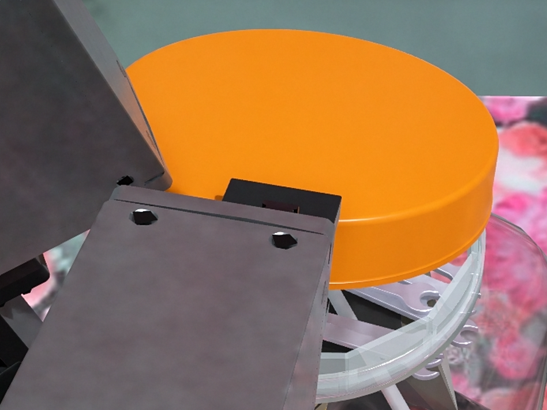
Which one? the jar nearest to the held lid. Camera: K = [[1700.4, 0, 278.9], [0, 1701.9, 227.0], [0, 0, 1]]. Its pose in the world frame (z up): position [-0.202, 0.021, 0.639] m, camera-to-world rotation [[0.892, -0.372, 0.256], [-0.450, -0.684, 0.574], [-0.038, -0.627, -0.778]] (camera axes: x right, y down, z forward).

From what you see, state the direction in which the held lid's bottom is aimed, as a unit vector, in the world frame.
[-0.25, -0.23, -0.94]

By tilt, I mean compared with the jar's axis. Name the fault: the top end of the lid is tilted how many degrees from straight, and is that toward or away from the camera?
19 degrees away from the camera

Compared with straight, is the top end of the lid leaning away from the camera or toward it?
Away

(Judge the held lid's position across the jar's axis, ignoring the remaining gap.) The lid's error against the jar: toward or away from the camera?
Toward

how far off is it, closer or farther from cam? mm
closer, 1.6 mm

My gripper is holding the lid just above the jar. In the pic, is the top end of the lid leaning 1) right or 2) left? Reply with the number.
1

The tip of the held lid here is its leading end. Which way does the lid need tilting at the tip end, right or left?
Right

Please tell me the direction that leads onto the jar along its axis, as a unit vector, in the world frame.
[0.00, 0.00, -1.00]

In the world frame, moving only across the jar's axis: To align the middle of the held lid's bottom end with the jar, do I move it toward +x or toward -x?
+x

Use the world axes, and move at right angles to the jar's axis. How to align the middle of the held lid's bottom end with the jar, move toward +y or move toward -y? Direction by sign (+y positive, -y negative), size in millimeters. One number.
0.6

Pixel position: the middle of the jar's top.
[304, 216]

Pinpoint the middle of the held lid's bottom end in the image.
[295, 178]

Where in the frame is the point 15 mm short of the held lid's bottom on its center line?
[300, 132]

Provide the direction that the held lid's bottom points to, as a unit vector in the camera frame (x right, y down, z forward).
[-0.08, 0.84, 0.53]

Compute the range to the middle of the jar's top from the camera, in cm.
50.9 cm

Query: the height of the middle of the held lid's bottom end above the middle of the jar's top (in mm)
19.6

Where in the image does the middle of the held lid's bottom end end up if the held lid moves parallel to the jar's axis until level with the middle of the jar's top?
[297, 220]

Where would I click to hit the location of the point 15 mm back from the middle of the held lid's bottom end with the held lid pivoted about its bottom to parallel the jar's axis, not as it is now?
[294, 143]
